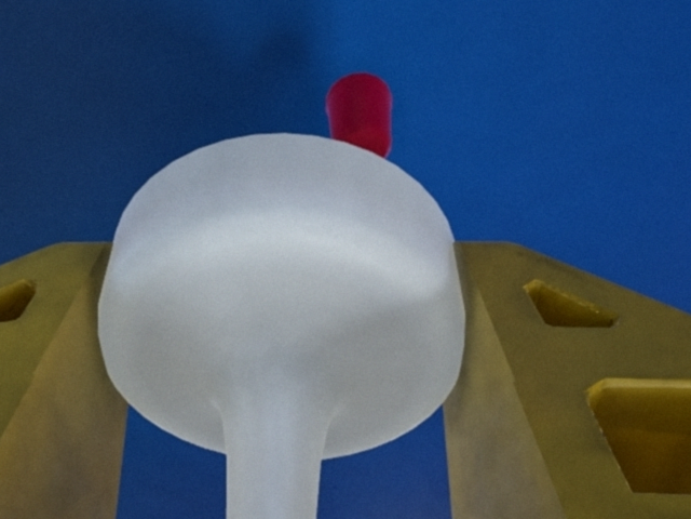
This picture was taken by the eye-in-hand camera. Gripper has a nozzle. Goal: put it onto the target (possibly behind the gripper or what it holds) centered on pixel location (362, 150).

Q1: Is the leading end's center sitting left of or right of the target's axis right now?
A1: left
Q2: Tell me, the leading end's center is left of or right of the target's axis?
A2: left
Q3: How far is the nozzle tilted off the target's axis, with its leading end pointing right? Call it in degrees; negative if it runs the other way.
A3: +1
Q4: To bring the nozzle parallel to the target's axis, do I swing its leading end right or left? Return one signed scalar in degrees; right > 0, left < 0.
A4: -1
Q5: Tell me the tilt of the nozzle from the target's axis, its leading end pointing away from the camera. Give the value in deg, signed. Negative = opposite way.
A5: +2
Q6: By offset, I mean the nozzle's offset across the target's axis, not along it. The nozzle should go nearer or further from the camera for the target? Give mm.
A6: Further, 8 mm.
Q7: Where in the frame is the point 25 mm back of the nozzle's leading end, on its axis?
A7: (271, 506)
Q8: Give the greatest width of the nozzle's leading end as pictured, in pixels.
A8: 342 px
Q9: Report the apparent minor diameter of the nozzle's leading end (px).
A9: 247 px
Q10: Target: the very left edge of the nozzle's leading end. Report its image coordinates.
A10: (116, 276)
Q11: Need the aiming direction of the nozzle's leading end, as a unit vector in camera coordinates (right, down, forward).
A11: [0.08, -0.71, 0.70]
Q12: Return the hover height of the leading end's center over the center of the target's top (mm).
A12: 28 mm
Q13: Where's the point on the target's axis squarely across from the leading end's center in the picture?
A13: (375, 323)
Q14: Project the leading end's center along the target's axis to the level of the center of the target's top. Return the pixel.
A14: (285, 101)
